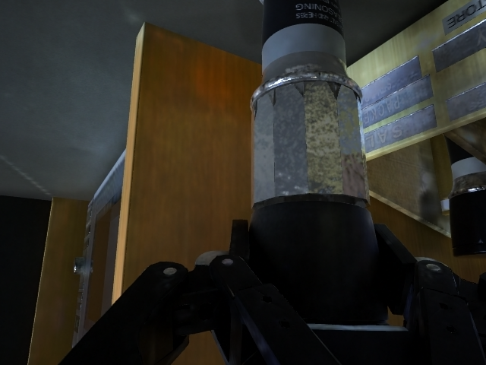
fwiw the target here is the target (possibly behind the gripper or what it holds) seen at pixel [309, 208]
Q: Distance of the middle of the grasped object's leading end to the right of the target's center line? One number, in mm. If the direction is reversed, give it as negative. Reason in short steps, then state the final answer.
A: Leading end at [309, 214], target at [309, 208]
Gap along the axis ≈ 1.9 mm
Pushed straight on, it lands at [309, 210]
Its miss has a component of 0.2 px to the left
Scale that way ≈ 2.33 px/mm
Offset = 0.2 / 2.33 = 0.1 mm
Answer: -0.1

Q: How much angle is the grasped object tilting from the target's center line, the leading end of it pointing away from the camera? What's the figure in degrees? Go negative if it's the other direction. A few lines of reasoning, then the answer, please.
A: If it were straight, the grasped object would be seen about 79° from end-on
It's seen about 77° from end-on
Its back end leans 79 - 77 = 2° nearer to the camera, so its leading end points further from the camera
Answer: 2

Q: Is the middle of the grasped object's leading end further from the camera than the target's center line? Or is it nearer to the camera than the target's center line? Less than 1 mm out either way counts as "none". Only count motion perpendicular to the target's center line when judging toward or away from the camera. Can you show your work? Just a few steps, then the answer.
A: Leading end at [309, 214], target at [309, 208]
Gap along the axis ≈ 1.9 mm
Pushed straight on, it lands at [309, 210]
Its miss has a component of 2.1 px further from the camera
Scale that way ≈ 0.49 px/mm
Offset = 2.1 / 0.49 = 4.3 mm
Answer: further
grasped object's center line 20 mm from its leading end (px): [310, 261]
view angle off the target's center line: 78°
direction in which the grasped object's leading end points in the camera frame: [0.03, -0.95, 0.30]
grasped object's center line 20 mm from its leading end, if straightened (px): [312, 261]
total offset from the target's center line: 4.4 mm
